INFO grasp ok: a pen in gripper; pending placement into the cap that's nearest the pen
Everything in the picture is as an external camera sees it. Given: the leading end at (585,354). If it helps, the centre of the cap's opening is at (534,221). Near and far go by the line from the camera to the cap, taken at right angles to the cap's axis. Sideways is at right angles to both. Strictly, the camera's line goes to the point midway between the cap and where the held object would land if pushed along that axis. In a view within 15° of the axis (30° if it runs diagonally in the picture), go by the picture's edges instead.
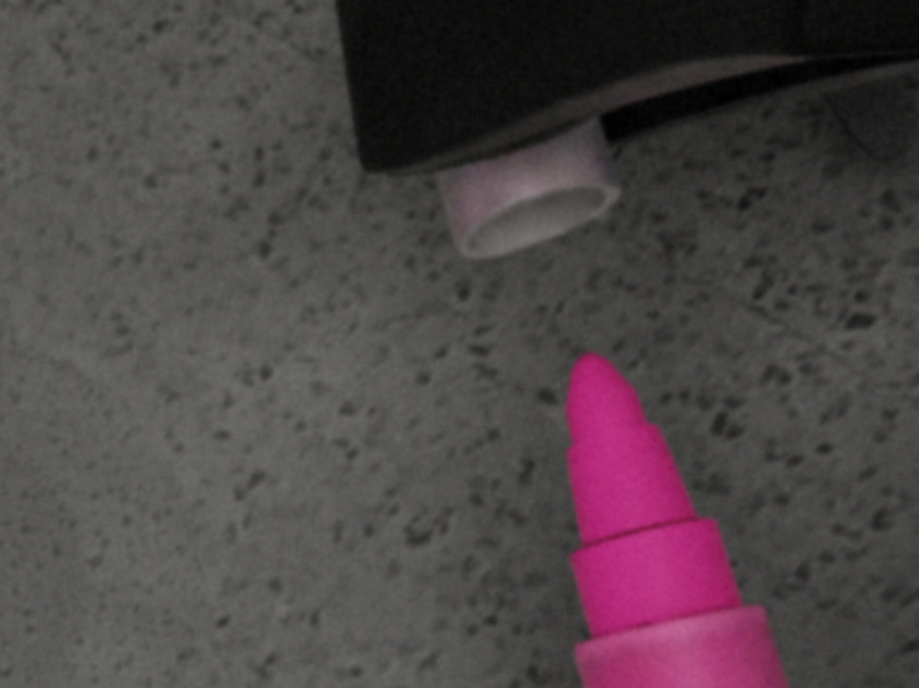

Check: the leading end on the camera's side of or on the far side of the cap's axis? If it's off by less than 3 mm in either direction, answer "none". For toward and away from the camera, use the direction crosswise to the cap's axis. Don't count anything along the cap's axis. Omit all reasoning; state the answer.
Camera's side
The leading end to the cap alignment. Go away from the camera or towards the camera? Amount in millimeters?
Away, 8.1 mm
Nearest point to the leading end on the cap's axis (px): (581,375)
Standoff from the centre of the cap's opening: 16.1 mm
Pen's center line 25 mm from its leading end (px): (666,624)
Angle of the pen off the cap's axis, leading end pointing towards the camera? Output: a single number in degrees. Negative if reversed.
0
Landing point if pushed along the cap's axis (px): (535,191)
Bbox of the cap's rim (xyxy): [468, 188, 604, 251]
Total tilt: 0°
